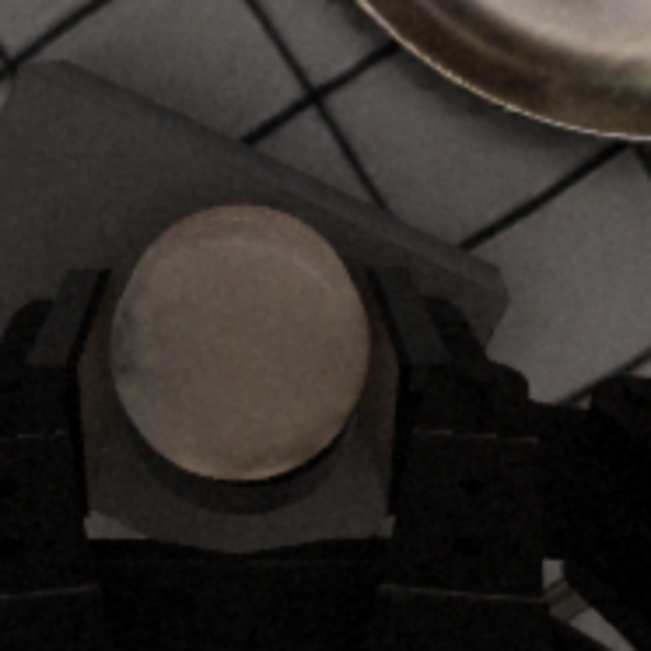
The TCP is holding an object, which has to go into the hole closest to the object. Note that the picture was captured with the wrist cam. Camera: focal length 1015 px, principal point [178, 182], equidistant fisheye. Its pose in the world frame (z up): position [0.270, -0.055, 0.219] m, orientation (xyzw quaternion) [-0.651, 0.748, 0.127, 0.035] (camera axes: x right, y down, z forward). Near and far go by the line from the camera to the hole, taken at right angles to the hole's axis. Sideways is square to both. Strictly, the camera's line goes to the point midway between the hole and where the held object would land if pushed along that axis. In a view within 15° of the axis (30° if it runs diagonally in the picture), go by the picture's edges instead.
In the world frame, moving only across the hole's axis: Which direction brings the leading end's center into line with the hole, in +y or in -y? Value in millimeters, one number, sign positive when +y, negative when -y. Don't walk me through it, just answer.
4.1
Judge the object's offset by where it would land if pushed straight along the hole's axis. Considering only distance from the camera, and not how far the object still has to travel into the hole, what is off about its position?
It is too close to the camera
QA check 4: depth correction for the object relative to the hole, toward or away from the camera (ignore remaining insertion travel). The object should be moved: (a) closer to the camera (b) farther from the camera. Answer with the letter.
b
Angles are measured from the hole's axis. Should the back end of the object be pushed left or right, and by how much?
Left, 8°
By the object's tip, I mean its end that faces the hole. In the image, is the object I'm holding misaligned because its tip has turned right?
No
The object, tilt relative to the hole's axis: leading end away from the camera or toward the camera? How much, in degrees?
away, 5 degrees
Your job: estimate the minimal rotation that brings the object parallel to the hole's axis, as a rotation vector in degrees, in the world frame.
[-9, 0, 0]
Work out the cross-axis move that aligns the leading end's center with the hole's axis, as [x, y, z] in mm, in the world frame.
[-16.1, 4.1, 0.0]
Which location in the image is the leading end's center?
[239, 325]
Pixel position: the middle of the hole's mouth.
[235, 403]
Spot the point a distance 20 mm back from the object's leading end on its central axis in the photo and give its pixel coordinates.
[239, 362]
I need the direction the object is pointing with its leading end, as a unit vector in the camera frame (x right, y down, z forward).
[0.06, -0.12, 0.99]
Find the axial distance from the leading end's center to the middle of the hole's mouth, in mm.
7.8 mm
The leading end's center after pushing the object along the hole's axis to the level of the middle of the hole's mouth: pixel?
[246, 312]
